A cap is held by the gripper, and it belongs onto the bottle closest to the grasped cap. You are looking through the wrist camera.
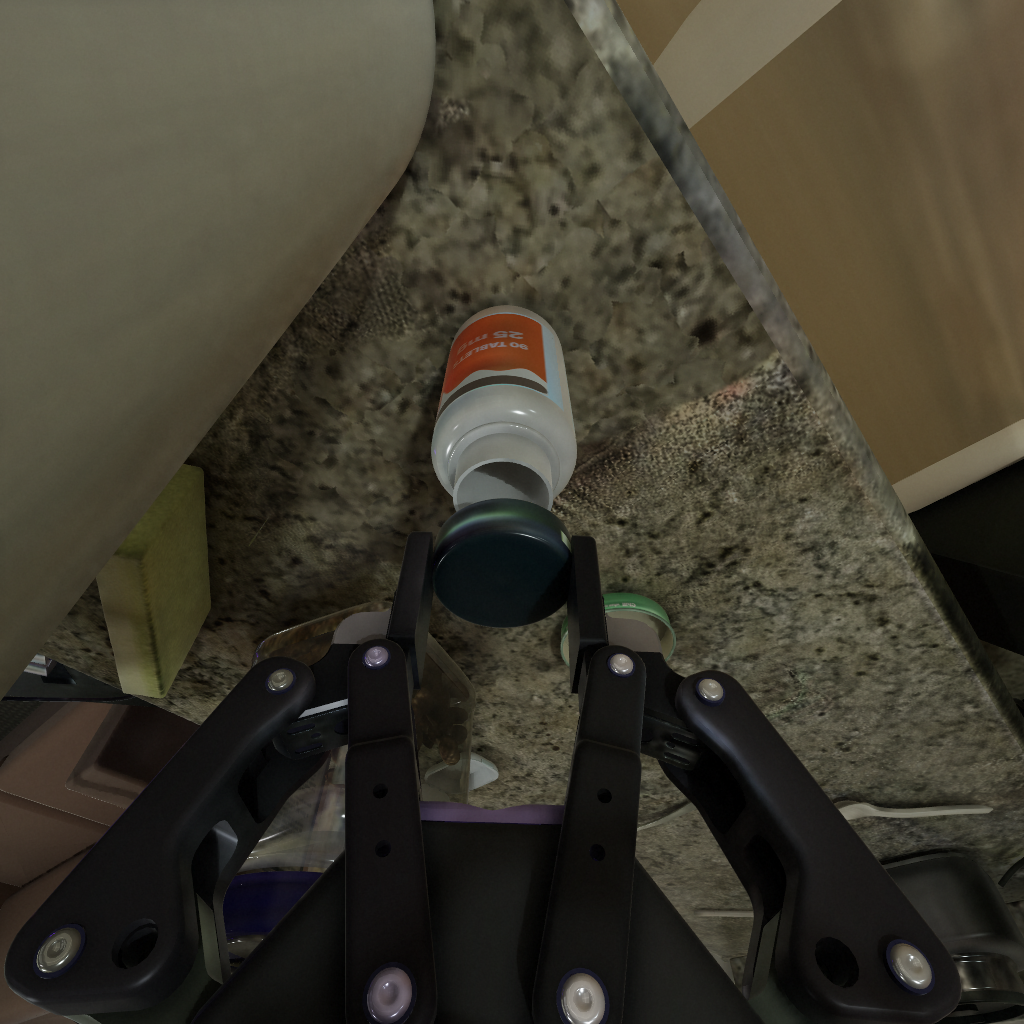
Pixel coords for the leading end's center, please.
[503, 550]
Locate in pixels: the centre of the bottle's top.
[503, 499]
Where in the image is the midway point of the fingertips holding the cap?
[503, 556]
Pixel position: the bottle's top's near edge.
[503, 457]
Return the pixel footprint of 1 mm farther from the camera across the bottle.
2.5
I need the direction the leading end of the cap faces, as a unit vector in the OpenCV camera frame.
[-0.01, -0.64, 0.76]
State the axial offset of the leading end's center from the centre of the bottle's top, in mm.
19.4 mm
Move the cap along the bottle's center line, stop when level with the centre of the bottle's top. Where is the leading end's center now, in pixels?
[504, 508]
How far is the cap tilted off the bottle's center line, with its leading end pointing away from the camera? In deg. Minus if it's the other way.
-1
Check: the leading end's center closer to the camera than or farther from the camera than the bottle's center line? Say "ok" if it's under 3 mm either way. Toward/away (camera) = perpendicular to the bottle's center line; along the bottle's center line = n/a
Farther
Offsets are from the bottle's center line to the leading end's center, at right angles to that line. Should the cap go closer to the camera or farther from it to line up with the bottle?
Closer
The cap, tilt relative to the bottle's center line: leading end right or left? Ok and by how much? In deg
Left, 1 degree
